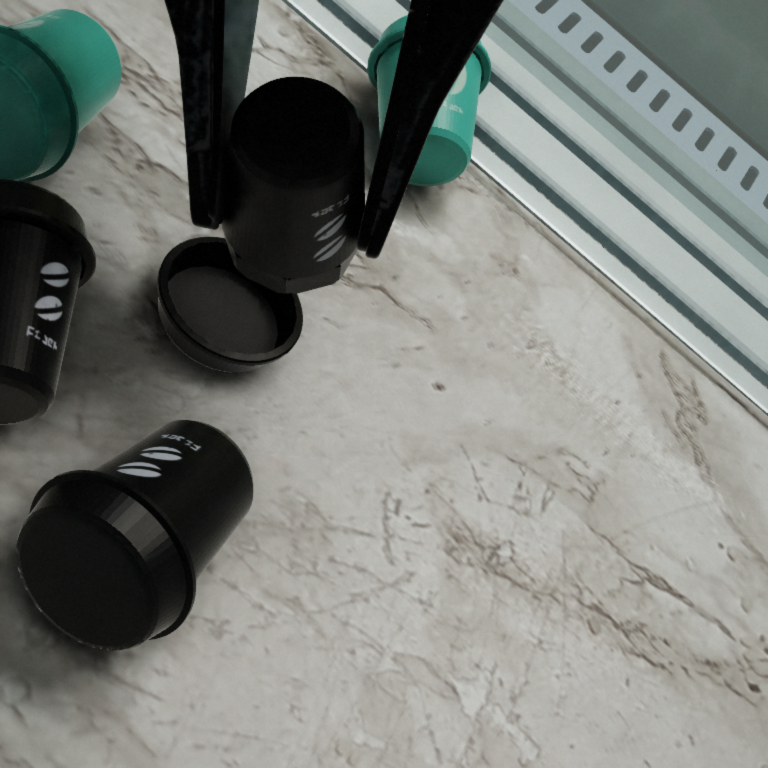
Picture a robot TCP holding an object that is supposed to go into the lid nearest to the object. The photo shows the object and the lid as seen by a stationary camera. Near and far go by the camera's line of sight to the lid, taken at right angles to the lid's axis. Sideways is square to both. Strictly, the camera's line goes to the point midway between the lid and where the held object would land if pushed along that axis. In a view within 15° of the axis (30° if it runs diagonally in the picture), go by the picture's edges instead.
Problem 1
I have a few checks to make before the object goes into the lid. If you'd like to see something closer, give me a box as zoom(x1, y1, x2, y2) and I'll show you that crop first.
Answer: zoom(100, 80, 480, 460)
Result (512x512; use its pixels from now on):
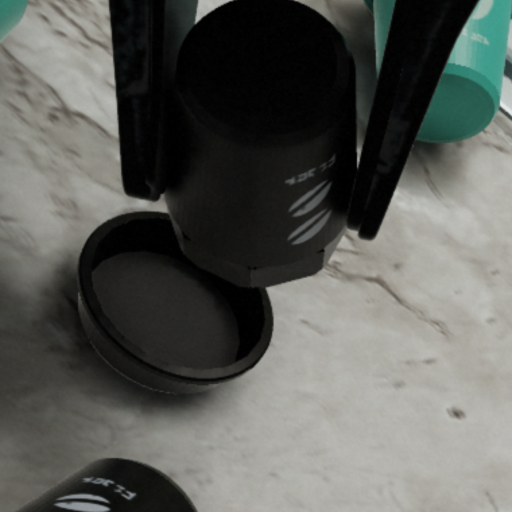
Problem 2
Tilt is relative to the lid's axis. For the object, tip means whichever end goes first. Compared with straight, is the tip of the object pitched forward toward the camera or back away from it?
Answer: The tip is pitched back away from the camera.
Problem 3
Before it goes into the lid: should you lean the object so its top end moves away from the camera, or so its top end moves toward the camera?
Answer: away
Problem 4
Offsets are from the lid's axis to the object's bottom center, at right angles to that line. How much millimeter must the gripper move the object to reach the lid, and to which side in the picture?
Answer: 3 mm to the left
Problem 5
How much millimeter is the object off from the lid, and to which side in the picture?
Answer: 3 mm to the right
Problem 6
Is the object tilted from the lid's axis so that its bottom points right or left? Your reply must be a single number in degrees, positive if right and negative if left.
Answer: 15
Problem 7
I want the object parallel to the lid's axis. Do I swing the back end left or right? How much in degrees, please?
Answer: Right, 15°
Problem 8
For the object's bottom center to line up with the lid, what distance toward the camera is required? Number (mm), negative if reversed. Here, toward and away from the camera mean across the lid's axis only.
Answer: 0
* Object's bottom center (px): (259, 207)
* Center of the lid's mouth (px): (179, 292)
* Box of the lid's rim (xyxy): [92, 219, 263, 368]
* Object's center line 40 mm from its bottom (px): (266, 66)
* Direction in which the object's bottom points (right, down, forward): [-0.09, 0.39, 0.92]
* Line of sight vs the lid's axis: 44°
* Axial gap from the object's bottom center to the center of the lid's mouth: 27 mm
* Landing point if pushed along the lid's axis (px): (194, 304)
